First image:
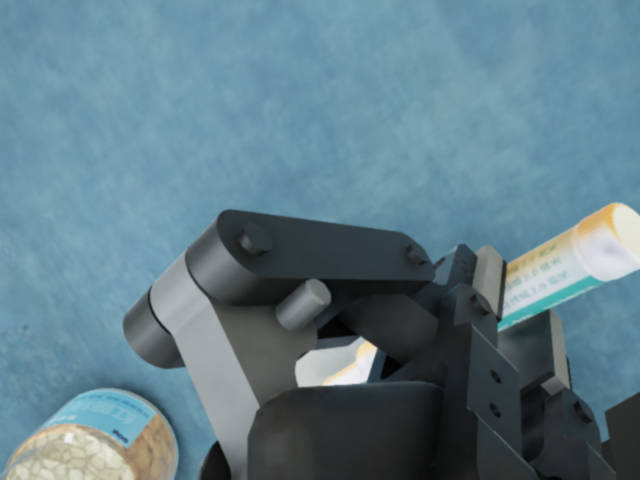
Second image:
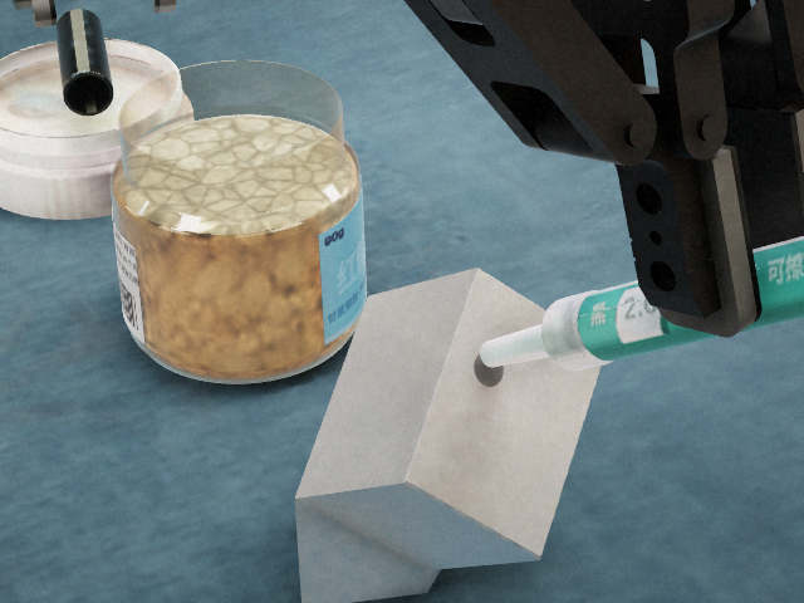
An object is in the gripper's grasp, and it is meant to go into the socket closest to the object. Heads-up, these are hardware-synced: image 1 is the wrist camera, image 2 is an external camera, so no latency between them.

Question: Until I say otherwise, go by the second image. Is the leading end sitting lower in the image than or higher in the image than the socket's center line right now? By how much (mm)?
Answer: 3.1 mm higher
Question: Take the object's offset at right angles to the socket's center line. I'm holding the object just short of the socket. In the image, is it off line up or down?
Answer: up
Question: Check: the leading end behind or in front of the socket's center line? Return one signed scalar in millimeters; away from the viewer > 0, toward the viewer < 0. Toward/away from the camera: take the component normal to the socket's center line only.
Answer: 0.7
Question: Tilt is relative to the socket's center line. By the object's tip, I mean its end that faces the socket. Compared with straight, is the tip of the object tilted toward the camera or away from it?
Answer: The tip is tilted 2° away from the camera.
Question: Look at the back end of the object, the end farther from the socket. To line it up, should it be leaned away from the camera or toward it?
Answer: Away
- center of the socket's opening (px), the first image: (333, 385)
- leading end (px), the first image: (328, 387)
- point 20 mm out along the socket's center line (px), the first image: (363, 368)
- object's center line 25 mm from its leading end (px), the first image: (366, 368)
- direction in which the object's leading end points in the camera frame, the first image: [-0.51, 0.43, 0.74]
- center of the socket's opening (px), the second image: (488, 368)
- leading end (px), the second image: (490, 354)
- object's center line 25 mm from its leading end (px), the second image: (556, 337)
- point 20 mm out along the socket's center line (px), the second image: (543, 357)
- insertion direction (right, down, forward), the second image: [-0.57, 0.14, 0.81]
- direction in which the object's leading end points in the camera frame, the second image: [-0.54, 0.16, 0.83]
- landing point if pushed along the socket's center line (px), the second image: (488, 354)
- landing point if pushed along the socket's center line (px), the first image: (327, 388)
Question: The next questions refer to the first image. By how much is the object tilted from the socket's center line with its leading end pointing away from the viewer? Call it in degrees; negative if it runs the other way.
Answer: 1
